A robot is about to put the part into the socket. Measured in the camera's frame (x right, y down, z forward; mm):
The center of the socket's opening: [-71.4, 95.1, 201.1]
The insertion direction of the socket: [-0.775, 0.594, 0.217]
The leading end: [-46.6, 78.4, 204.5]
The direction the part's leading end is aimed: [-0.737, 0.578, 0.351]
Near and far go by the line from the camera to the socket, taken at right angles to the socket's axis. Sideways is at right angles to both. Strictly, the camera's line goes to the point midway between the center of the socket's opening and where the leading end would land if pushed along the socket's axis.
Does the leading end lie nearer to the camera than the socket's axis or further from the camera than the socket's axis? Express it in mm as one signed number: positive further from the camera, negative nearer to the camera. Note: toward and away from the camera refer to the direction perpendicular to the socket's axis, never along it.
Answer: 9.9
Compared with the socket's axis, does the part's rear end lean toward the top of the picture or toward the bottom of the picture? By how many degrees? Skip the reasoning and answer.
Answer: Down, 1 degree
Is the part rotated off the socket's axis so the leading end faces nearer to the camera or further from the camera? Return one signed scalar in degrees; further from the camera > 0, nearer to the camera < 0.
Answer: 8
